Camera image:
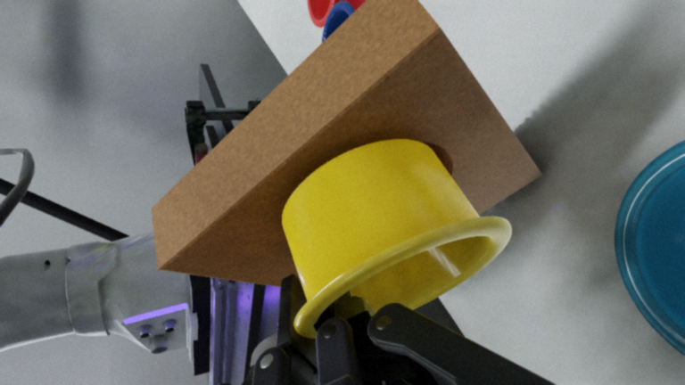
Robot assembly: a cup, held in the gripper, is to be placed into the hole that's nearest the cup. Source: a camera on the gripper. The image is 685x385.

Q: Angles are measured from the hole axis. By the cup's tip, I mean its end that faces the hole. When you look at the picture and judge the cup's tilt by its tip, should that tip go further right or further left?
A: The tip should go further right.
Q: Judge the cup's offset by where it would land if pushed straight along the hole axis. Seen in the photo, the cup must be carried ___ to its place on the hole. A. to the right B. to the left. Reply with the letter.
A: A
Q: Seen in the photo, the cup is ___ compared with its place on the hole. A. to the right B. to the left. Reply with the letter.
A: B
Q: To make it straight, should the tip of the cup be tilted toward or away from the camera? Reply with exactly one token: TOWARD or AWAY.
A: AWAY
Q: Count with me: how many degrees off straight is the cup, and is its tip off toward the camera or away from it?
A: 4 degrees, toward the camera.
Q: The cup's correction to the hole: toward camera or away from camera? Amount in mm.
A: Away from camera, 20 mm.
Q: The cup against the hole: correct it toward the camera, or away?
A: away
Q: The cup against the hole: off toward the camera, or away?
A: toward the camera
